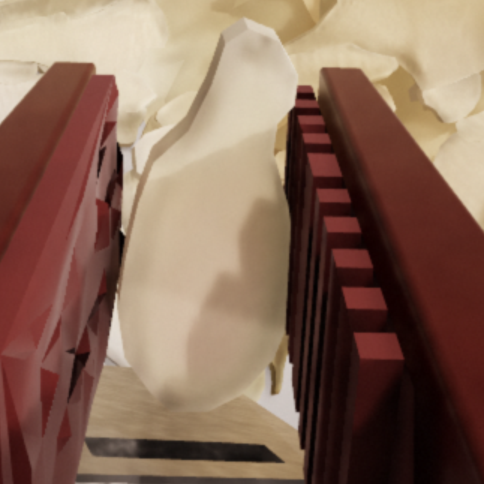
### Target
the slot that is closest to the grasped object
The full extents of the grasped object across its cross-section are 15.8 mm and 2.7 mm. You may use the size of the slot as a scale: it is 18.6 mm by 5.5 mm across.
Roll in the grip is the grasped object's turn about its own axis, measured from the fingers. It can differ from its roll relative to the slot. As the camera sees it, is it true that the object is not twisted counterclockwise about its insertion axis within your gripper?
No

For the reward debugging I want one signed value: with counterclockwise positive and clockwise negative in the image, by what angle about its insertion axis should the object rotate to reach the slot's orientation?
5°

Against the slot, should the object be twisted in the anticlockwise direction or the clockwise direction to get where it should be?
anticlockwise

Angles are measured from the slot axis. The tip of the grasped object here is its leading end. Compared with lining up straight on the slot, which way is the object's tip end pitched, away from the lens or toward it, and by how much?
Away from the lens, 19°
